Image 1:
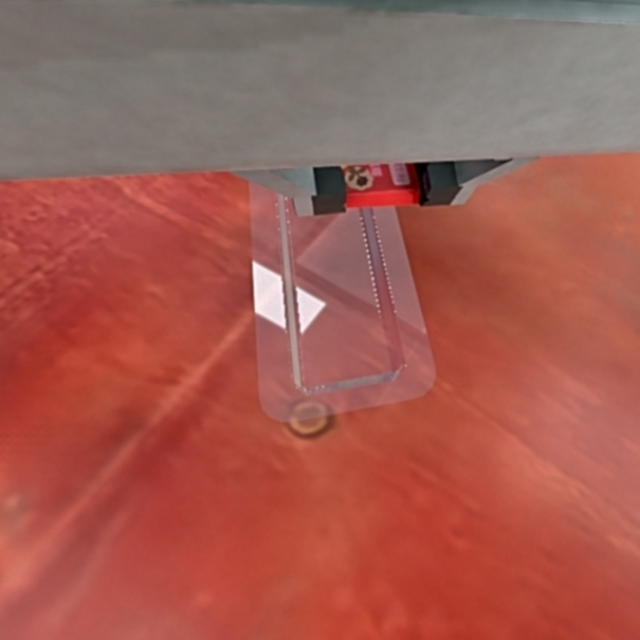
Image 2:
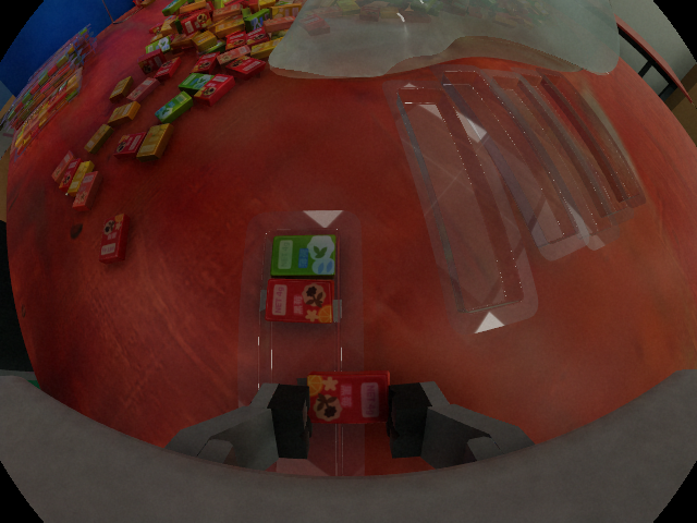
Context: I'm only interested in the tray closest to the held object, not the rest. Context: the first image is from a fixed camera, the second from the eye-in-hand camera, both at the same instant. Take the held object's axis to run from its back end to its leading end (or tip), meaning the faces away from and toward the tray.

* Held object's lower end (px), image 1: (379, 185)
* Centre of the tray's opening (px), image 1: (324, 203)
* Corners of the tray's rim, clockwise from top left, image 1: (267, 86), (344, 87), (406, 369), (294, 389)
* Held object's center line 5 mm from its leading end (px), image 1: (380, 175)
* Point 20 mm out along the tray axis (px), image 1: (321, 154)
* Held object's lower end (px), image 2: (350, 394)
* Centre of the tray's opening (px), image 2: (299, 394)
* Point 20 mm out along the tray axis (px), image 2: (287, 406)
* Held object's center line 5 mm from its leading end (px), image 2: (350, 399)
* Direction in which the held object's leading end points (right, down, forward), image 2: [-0.01, 0.17, 0.99]
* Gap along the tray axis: 5.4 mm
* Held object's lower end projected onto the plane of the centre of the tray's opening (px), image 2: (350, 392)
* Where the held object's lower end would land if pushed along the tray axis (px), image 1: (378, 197)

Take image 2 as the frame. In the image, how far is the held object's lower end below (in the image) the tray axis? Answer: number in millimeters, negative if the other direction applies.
-1.3

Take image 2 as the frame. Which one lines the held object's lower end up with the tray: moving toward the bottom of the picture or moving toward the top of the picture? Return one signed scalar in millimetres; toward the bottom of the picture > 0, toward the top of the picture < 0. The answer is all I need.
1.3

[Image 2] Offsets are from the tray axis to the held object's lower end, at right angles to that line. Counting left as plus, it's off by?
-17.6 mm

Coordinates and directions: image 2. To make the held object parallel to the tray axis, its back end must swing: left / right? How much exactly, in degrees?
0°

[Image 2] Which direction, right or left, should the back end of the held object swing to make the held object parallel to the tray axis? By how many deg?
0°

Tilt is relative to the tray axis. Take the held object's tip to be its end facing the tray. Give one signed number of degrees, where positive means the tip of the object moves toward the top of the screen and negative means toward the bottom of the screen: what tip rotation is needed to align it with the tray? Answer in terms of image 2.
-7

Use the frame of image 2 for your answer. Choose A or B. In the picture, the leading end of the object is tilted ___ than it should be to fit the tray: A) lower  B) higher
B

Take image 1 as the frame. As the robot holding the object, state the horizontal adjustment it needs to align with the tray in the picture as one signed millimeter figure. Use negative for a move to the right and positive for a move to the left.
+17.3 mm
